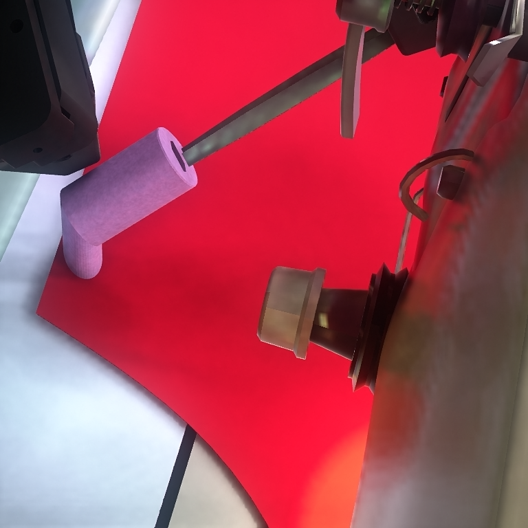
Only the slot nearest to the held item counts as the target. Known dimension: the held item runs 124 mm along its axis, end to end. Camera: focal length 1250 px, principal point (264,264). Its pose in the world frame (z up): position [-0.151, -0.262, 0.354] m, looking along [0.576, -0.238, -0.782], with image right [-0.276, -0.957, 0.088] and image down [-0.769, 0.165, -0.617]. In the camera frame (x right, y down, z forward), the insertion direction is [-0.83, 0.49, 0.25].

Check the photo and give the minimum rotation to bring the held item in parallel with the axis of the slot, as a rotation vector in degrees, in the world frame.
[-6, -3, -4]

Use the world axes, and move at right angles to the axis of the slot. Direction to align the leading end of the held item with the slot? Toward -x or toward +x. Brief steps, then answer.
Move toward the bottom of the picture ≈ -1.7 mm, along [-0.73, -0.39, -0.56]
Move further from the camera ≈ 1.8 mm, along [0.68, -0.42, -0.60]
x: -1.7 × -0.73 + 1.8 × 0.68 = 2.5 mm
Final answer: +x

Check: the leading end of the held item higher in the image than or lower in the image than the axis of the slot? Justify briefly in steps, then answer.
Leading end at (184,158), slot at (178,156)
Gap along the axis ≈ 1.9 mm
Pushed straight in, it lands at (179,161)
Its miss has a component of 5.0 px toward the bottom of the picture
Scale that way ≈ 3.01 px/mm
Offset = 5.0 / 3.01 = 1.7 mm
Final answer: lower

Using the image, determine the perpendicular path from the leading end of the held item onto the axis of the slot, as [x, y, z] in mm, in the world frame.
[2.4, -0.1, -0.1]

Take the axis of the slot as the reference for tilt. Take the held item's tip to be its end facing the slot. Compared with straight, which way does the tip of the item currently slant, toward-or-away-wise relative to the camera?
Toward the camera
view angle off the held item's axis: 83 degrees
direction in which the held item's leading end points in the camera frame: [-0.85, 0.51, 0.12]
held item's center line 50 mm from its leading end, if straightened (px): (311,79)
